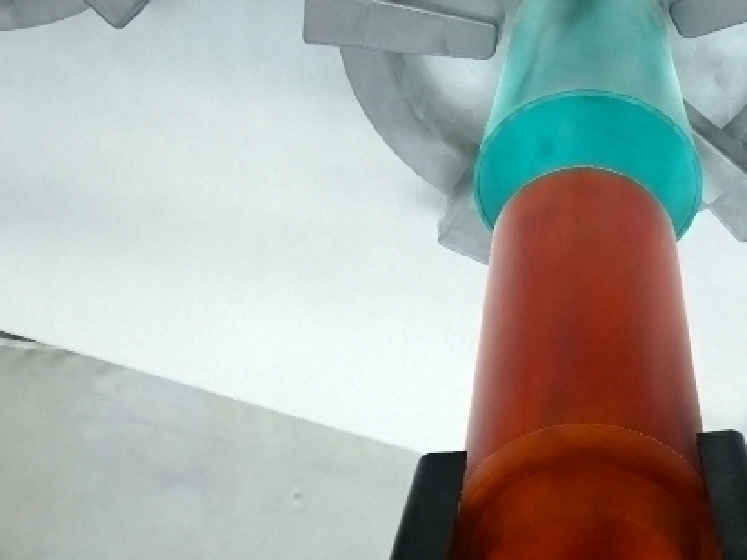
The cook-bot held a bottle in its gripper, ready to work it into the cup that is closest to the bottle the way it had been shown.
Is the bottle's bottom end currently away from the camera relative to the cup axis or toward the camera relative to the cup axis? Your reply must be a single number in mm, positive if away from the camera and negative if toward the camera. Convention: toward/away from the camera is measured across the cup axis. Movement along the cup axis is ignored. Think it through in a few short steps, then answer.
Leading end at (584, 244), cup at (587, 188)
Gap along the axis ≈ 26.2 mm
Pushed straight in, it lands at (585, 165)
Its miss has a component of 23.4 px toward the camera
Scale that way ≈ 3.9 px/mm
Offset = 23.4 / 3.9 = 6.0 mm
=> -6.0
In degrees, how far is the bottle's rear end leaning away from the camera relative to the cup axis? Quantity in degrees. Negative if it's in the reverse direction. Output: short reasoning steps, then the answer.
If it were straight, the bottle would be seen about 39° from end-on
It's seen about 31° from end-on
Its rear end leans 39 - 31 = 8° toward the camera, so its leading end points away from the camera
=> -8
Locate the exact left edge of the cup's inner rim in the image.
(478, 187)
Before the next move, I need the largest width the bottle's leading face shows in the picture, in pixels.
182 px
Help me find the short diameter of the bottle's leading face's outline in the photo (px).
156 px
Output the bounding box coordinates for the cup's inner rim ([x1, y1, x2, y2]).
[479, 96, 695, 272]
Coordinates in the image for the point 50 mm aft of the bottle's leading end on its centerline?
(577, 412)
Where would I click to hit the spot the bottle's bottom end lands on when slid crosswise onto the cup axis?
(586, 268)
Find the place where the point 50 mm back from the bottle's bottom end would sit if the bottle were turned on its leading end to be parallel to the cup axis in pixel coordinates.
(580, 442)
